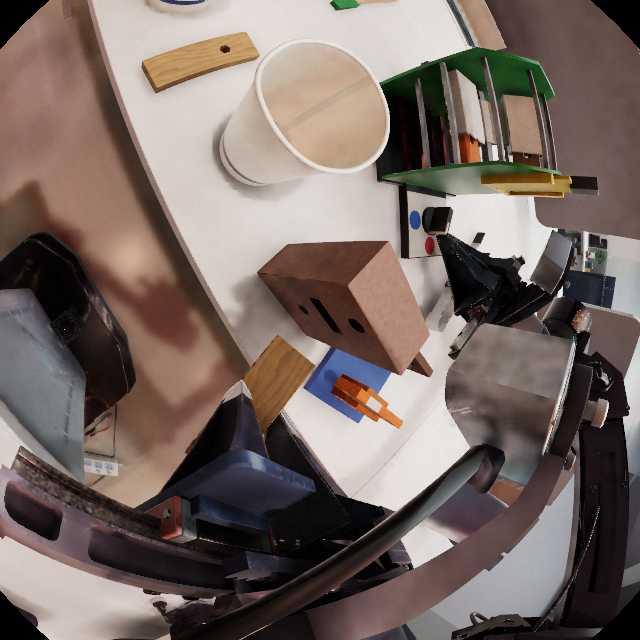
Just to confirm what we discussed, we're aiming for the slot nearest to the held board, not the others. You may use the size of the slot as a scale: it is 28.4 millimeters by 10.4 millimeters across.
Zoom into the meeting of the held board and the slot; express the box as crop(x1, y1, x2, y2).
crop(200, 270, 350, 420)
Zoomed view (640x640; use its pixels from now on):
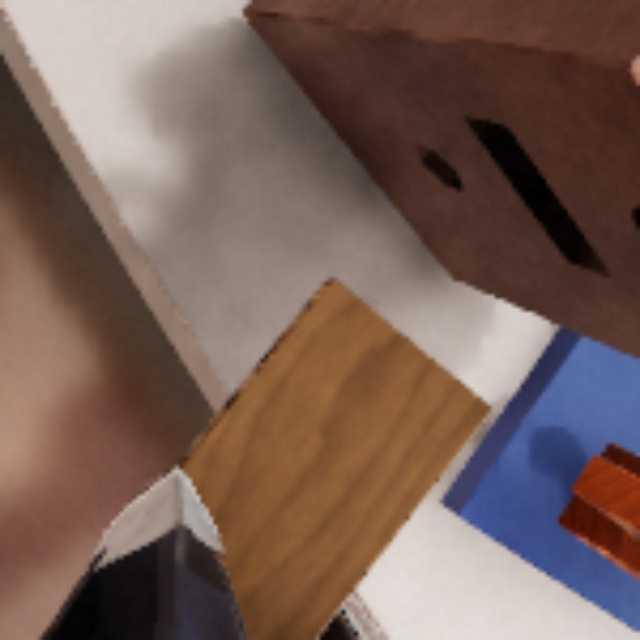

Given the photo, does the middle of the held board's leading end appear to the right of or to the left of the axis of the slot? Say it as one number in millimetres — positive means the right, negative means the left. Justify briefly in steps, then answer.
Leading end at [408, 343], slot at [539, 198]
Gap along the axis ≈ 25.7 mm
Pushed straight in, it lands at [539, 200]
Its miss has a component of 1.4 px to the right
Scale that way ≈ 7.65 px/mm
Offset = 1.4 / 7.65 = 0.2 mm
Final answer: 0.2

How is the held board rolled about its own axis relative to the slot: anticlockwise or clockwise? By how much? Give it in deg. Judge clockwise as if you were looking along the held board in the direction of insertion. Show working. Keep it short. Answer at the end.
Across its leading end, its midline runs from [328, 277] to [486, 407]
Matched to the slot, that would run from [344, 280] to [466, 400]
So it's rolled about 27° anticlockwise
Final answer: Anticlockwise, 27 deg

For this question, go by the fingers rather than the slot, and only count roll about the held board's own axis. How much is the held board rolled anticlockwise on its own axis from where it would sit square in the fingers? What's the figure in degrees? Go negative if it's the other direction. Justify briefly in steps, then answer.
Across its leading end, its midline runs from [328, 277] to [486, 407]
Square in the fingers, that would run from [344, 280] to [467, 401]
So it's rolled about 27° anticlockwise
Final answer: 27

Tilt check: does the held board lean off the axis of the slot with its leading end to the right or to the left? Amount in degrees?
Left, 4 deg

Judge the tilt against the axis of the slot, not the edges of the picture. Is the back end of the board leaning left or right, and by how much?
Right, 4°

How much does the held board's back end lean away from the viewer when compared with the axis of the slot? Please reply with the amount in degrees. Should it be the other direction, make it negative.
0

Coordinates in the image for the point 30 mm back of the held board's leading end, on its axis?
[260, 532]

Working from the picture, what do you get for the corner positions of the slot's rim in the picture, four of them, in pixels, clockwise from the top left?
[461, 114], [507, 125], [614, 279], [567, 261]

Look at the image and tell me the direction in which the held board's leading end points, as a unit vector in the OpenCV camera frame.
[0.59, -0.75, 0.29]

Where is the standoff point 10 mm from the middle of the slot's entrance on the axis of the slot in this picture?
[489, 253]
